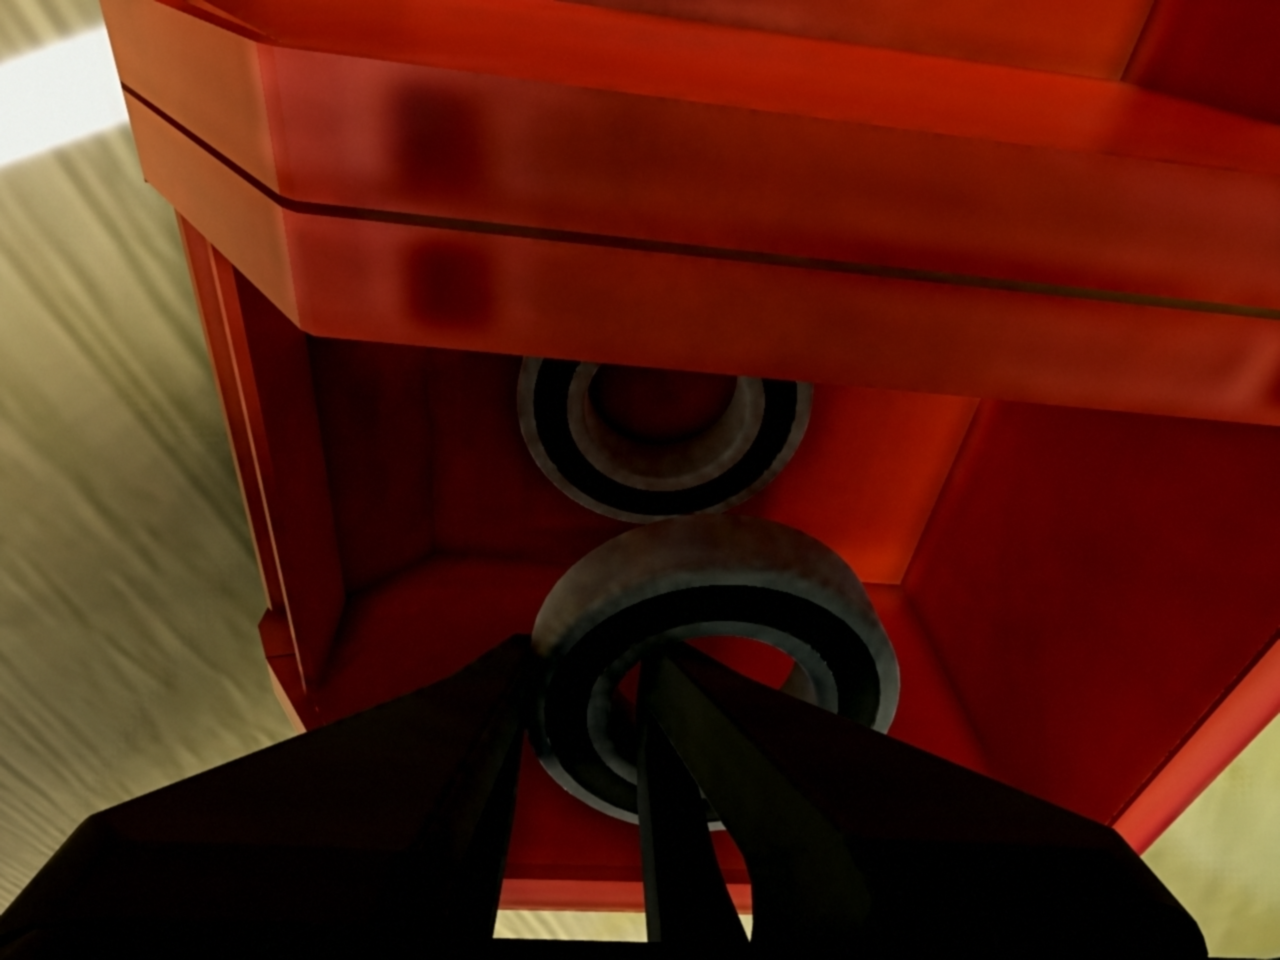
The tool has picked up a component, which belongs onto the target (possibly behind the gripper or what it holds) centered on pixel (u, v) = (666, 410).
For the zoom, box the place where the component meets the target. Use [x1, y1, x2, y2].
[310, 220, 1050, 960]
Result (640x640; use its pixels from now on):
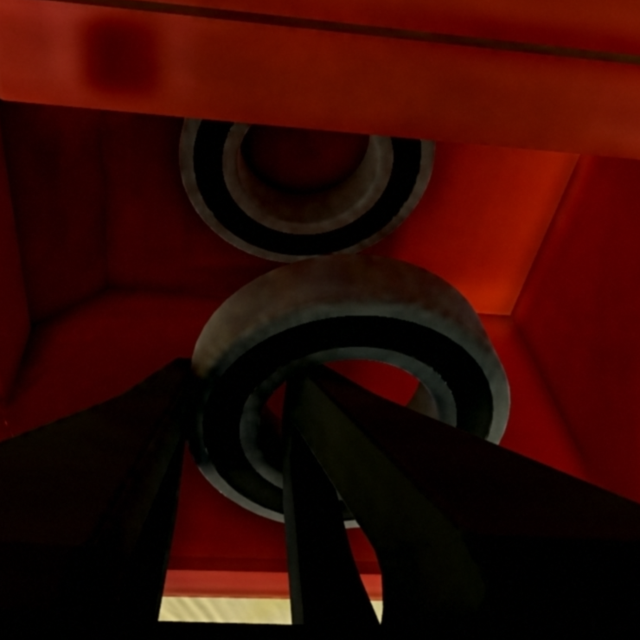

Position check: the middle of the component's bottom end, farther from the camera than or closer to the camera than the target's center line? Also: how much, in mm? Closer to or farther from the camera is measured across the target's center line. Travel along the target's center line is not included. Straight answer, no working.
23.9 mm farther

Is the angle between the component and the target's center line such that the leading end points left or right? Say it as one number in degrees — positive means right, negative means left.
-1

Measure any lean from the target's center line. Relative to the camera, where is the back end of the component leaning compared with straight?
Toward the camera

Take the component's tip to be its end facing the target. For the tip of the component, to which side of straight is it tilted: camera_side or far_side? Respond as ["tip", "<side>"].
["tip", "far_side"]

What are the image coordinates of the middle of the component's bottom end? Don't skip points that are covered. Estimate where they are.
[339, 375]

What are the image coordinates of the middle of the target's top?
[307, 165]

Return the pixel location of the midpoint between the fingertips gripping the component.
[237, 387]

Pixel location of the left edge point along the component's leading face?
[194, 395]

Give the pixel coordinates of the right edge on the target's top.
[437, 146]

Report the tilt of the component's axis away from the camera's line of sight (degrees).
44

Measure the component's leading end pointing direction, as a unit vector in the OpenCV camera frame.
[-0.04, -0.50, 0.86]

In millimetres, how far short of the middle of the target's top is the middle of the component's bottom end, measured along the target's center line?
37.7 mm

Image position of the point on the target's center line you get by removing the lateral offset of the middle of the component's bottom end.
[323, 277]

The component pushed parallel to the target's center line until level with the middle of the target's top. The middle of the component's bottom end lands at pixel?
[322, 252]
